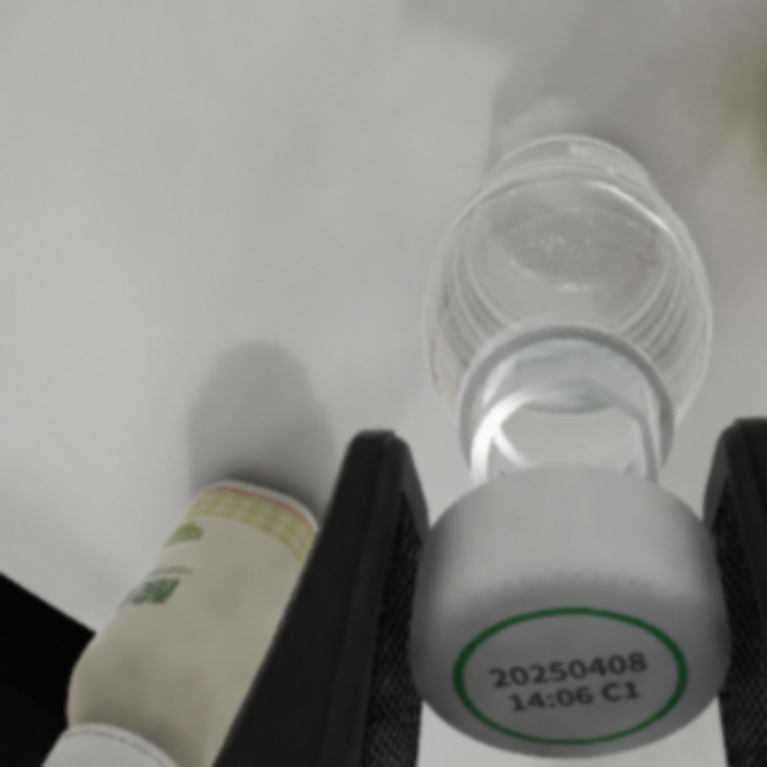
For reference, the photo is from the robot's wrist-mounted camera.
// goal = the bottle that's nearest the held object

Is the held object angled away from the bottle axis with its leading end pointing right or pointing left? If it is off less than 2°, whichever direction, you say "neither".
neither

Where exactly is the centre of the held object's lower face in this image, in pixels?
[567, 574]

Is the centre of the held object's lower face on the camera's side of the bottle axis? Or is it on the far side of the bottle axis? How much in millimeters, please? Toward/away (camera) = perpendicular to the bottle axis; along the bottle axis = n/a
0 mm

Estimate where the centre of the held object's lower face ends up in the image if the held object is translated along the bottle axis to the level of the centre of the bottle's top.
[567, 464]

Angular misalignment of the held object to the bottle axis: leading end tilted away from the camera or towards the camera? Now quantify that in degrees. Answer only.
Towards, 14°

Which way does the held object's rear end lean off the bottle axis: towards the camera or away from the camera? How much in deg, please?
Away, 14°

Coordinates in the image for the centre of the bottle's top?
[566, 468]

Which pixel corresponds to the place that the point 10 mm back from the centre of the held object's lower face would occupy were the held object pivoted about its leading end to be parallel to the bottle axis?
[568, 630]

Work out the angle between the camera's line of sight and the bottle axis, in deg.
26°

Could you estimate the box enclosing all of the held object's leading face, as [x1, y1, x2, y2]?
[419, 462, 715, 663]

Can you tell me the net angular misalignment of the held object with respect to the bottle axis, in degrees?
14°

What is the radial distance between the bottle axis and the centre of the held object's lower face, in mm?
0 mm
